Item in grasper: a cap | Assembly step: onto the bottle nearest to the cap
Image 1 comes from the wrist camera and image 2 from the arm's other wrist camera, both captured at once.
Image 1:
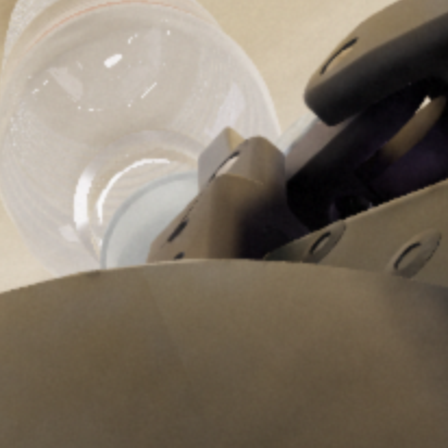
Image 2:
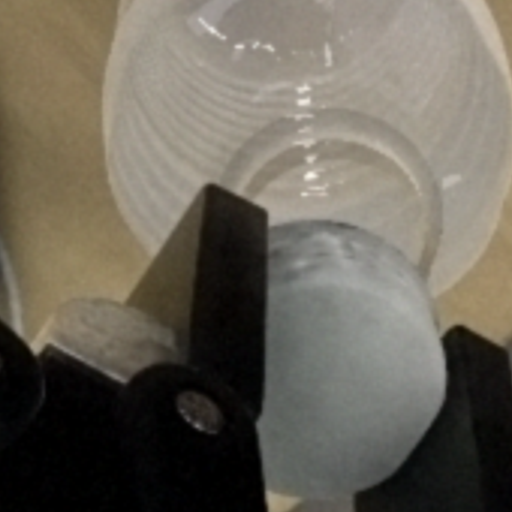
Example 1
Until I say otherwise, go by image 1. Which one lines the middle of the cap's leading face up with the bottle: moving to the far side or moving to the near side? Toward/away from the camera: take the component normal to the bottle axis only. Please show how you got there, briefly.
Image 1: leading end at (190, 255), bottle at (155, 213)
Image 2: leading end at (308, 343), bottle at (329, 232)
Let g be the gap along the axis, d the offset away from image 1's camera, and s the offset to the right in image 1
s ≈ 3.3 mm
In image 1 it looks 7.9 mm out along the axis: 0.32 g + 0.95 d - 0.02 s = 7.9
In image 2 it looks 11.4 mm out along the axis: 0.38 g - 0.28 d - 0.88 s = 11.4
Solving: g = 35.1 mm, d = -3.4 mm
So: Far side
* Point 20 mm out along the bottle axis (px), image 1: (167, 249)
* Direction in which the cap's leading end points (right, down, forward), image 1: [-0.09, -0.42, 0.90]
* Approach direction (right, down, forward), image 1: [-0.07, -0.37, 0.93]
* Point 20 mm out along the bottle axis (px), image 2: (340, 296)
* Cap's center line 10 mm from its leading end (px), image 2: (319, 383)
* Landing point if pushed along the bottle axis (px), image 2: (293, 224)
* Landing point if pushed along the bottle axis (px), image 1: (166, 191)
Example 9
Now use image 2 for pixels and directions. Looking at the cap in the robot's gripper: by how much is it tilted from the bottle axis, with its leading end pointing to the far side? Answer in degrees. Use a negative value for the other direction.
1
